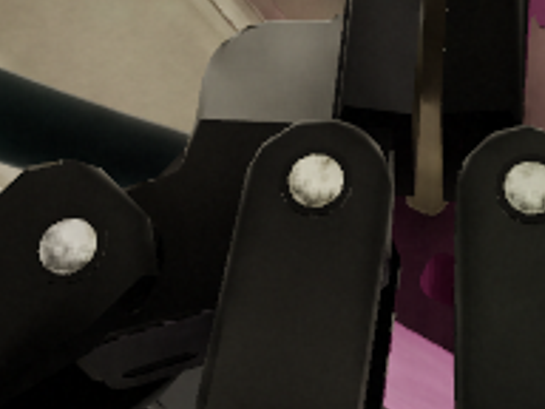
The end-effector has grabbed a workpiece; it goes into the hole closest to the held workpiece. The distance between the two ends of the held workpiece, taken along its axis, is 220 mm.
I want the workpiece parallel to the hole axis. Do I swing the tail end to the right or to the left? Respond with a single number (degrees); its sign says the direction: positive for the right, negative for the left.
0

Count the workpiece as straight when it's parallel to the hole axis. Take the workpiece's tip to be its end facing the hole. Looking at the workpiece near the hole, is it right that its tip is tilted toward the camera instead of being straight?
Yes

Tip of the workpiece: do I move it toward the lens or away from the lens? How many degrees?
Away from the lens, 20°

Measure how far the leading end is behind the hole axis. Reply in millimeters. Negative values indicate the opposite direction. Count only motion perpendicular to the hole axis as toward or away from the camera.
8.6

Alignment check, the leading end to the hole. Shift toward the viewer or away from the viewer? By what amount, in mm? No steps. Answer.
Toward, 8.6 mm

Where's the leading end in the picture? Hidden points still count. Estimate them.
(428, 199)

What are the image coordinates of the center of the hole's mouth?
(446, 278)

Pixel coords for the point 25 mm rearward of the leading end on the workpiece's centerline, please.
(436, 38)

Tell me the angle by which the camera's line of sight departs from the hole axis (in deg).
16 deg

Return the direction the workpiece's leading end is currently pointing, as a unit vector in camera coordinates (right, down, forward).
[-0.05, 0.78, 0.62]

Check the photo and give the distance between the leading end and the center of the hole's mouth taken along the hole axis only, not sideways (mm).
1.3 mm

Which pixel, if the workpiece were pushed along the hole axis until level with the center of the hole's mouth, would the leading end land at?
(428, 203)
